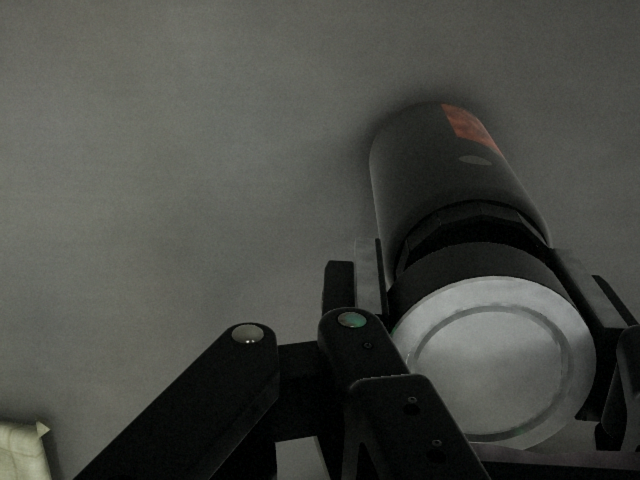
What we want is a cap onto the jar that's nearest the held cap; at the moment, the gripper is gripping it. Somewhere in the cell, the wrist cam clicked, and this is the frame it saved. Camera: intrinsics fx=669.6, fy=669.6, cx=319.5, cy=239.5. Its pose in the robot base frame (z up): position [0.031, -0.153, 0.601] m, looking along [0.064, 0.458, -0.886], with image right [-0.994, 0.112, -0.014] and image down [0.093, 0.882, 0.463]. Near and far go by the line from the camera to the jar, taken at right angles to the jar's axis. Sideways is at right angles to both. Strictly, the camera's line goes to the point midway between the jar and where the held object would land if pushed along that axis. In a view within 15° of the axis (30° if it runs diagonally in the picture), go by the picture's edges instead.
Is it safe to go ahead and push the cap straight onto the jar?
Not yet. Swing the cap's back end 3° away from the viewer, pivoting on its leading end. Move the cap 4.0 mm to the right and 2.0 mm toward the viewer. Then guide it straight on.
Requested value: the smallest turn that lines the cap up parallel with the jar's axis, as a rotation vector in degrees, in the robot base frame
[-3, 0, 0]
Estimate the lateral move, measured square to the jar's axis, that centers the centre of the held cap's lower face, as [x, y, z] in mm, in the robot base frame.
[-3.4, -2.9, 0.0]
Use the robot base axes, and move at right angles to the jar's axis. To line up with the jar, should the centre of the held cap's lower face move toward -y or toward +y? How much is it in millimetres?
2.9 mm -y
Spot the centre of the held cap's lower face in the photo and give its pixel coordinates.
[472, 328]
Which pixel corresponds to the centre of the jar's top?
[476, 284]
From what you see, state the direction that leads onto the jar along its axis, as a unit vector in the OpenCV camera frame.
[0.01, -0.46, 0.89]
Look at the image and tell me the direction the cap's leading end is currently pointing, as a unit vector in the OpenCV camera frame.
[0.03, -0.41, 0.91]
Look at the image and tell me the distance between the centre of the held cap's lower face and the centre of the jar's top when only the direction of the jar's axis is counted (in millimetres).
12.8
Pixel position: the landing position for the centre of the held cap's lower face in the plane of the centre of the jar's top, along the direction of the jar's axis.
[461, 296]
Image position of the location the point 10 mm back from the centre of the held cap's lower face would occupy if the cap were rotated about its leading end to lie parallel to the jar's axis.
[481, 357]
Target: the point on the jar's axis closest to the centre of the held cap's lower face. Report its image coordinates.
[487, 316]
